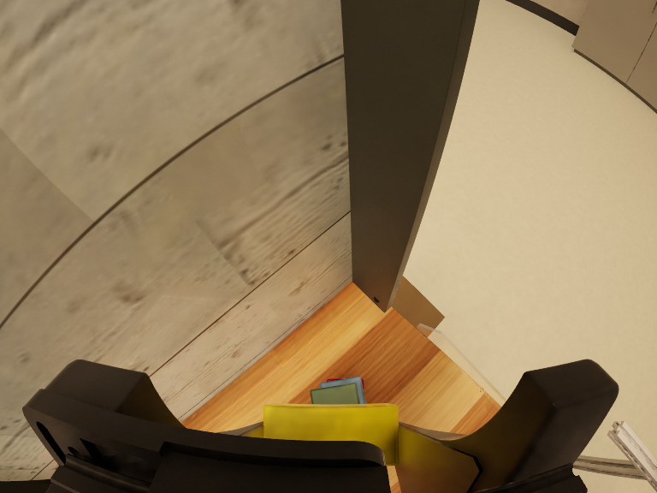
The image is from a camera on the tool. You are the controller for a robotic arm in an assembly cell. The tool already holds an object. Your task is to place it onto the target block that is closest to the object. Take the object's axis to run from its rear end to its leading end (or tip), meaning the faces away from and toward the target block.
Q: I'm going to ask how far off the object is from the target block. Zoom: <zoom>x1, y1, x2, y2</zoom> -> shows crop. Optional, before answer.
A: <zoom>230, 293, 430, 493</zoom>
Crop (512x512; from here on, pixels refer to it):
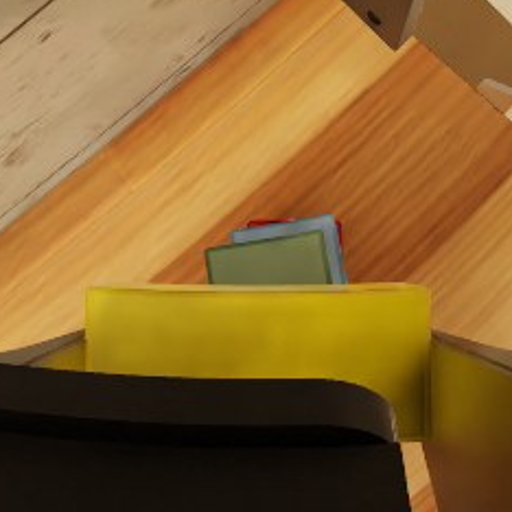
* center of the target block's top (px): (272, 297)
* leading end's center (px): (256, 352)
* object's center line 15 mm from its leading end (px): (257, 362)
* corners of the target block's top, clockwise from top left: (203, 248), (321, 228), (343, 343), (222, 363)
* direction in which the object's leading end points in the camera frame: [-0.01, 0.43, 0.90]
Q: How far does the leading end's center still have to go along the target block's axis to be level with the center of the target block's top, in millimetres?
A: Hard to tell when looking along the axis: about 16 to 37 mm. A look from the side would help.
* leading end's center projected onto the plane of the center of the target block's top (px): (264, 341)
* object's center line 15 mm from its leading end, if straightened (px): (250, 360)
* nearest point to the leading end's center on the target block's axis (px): (265, 301)
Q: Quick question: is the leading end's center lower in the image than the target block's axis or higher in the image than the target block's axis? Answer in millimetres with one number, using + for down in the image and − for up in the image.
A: 11
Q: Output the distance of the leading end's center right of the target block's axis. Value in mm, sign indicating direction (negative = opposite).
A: -2
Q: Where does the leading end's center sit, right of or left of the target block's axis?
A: left
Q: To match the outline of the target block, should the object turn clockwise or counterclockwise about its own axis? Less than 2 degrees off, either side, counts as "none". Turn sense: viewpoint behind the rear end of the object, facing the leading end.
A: counterclockwise
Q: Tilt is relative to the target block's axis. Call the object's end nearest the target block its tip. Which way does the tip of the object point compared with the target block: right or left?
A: Left
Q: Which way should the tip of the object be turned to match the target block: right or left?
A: Right
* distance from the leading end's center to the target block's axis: 11 mm
